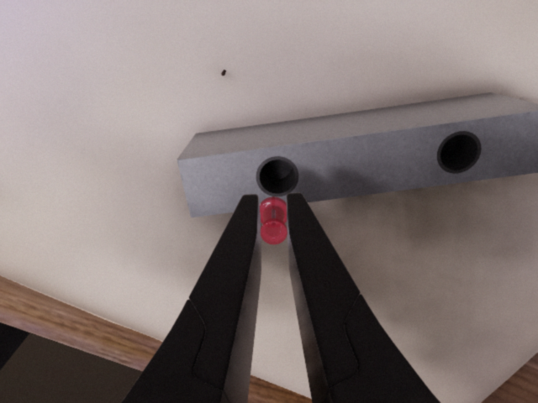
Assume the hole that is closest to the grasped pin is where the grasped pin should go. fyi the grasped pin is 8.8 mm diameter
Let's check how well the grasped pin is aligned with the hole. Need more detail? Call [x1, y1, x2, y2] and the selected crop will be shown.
[200, 120, 340, 260]
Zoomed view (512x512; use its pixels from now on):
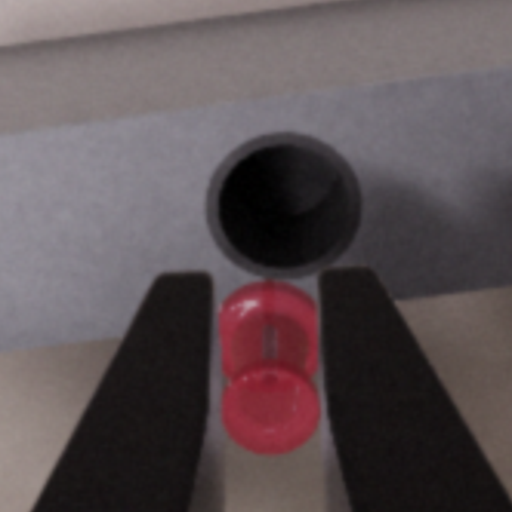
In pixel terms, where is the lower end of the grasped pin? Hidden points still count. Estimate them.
(267, 274)
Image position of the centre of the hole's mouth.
(283, 207)
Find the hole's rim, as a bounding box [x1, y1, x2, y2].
[218, 145, 349, 268]
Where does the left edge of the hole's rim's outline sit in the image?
(217, 211)
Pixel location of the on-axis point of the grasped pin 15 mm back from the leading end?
(269, 352)
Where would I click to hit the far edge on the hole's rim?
(287, 268)
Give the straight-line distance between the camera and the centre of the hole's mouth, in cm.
13.3 cm
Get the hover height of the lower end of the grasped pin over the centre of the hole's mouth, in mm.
14.7
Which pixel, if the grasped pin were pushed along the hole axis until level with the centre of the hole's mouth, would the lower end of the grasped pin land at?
(265, 215)
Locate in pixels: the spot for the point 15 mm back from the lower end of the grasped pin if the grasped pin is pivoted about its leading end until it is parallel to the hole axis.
(271, 349)
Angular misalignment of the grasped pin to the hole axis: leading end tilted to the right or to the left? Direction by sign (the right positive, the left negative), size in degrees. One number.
0.5
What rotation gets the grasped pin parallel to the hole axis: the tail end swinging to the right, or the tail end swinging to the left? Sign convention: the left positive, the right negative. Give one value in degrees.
-0.5
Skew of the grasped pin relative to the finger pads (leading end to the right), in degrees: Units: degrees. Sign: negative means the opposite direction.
-0.4
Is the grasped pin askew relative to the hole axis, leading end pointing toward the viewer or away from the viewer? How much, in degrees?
0.8° toward
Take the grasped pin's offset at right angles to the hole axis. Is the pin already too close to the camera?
No
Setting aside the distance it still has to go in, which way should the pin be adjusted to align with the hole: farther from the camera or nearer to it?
Nearer
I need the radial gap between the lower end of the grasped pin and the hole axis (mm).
1.9
